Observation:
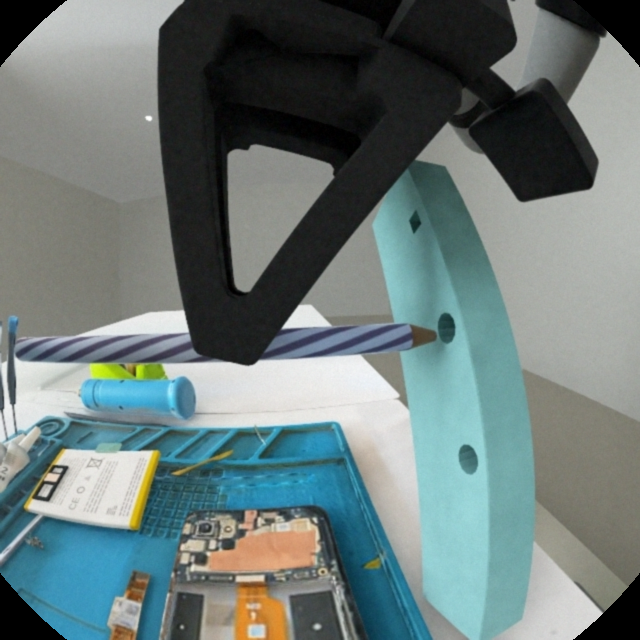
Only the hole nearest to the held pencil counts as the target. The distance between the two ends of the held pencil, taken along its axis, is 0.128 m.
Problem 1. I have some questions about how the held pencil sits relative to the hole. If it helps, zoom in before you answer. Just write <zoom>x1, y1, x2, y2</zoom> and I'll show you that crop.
<zoom>350, 260, 480, 390</zoom>
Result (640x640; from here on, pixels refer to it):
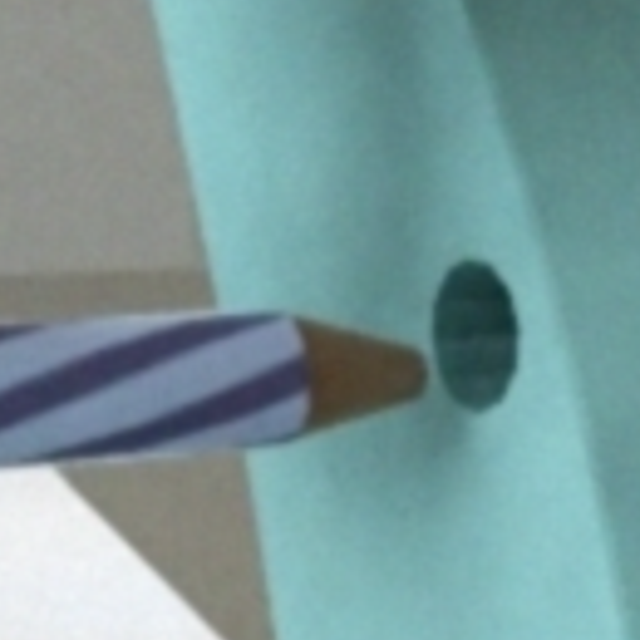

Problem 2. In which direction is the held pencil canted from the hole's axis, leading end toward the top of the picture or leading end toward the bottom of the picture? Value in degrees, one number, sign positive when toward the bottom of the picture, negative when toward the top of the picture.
1
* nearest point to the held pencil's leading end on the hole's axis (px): [417, 340]
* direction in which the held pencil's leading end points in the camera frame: [0.98, -0.04, 0.18]
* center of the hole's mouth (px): [473, 335]
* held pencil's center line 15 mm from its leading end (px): [179, 389]
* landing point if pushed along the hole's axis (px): [471, 367]

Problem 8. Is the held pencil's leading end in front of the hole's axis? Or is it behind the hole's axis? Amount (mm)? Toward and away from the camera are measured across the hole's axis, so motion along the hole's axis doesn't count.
behind, 0.5 mm
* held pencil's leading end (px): [415, 372]
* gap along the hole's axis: 4.0 mm
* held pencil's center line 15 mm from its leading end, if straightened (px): [179, 392]
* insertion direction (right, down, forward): [0.98, -0.05, 0.17]

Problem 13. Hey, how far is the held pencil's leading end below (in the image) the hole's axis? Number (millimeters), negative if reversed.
1.8

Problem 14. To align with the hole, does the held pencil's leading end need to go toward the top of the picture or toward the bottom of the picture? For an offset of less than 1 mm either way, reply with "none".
up
